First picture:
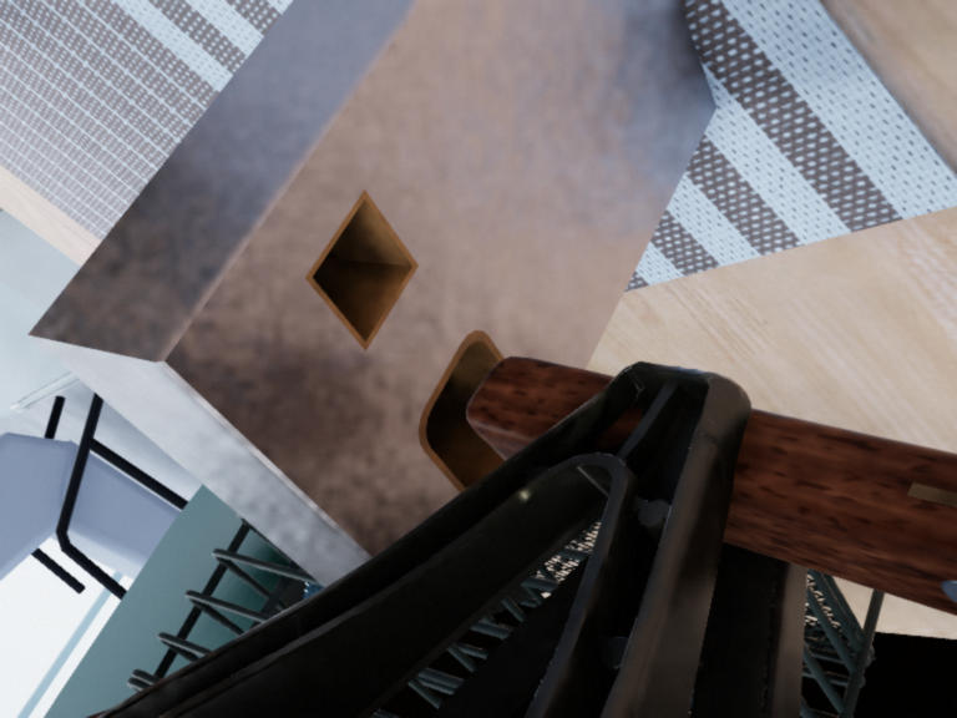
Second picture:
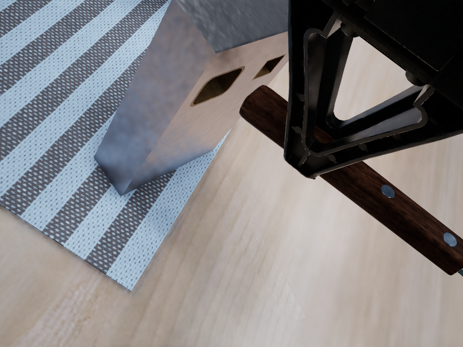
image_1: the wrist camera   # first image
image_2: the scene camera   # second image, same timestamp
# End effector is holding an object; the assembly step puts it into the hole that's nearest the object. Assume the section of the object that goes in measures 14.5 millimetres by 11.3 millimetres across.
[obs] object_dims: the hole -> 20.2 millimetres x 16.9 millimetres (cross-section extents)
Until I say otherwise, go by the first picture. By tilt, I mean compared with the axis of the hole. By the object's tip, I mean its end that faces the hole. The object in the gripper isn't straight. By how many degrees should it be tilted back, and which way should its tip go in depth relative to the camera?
15°, tip toward the camera
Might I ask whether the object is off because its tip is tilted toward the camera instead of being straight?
No
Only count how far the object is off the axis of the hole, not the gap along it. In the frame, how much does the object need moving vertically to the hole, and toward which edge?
1.8 mm, toward the bottom edge
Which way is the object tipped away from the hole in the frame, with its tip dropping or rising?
rising
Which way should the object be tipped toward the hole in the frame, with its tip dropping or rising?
dropping
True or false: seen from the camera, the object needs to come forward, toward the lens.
False
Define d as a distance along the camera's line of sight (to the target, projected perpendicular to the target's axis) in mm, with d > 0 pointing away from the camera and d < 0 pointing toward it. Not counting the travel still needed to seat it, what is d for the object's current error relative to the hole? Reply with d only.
-8.2
